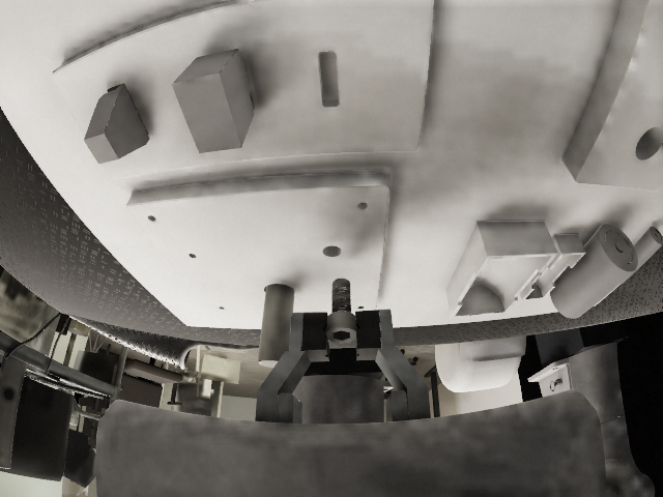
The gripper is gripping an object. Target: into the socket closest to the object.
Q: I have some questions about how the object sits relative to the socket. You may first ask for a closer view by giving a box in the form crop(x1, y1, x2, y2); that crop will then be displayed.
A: crop(260, 210, 410, 360)
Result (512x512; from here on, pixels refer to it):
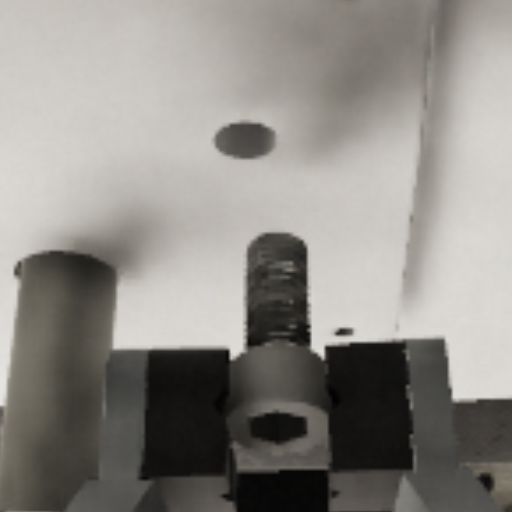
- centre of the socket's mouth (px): (245, 141)
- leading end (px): (276, 249)
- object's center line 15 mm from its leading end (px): (277, 338)
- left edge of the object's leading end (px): (245, 249)
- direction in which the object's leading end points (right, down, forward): [0.01, -0.67, 0.74]
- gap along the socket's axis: 10.2 mm
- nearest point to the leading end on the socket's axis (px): (245, 207)
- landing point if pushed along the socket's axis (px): (276, 185)
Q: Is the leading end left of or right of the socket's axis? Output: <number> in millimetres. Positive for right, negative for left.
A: 4.1
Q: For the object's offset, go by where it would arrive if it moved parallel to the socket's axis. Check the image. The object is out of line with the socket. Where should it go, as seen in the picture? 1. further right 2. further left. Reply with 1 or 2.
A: 2
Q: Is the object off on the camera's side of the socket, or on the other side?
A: the other side
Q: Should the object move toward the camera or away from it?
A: toward
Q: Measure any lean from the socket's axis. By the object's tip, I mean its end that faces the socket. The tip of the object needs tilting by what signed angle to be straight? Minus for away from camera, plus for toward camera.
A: +12°
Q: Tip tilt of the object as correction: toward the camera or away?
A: As correction, the tip should be tilted 12° toward the camera.
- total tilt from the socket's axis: 12 degrees
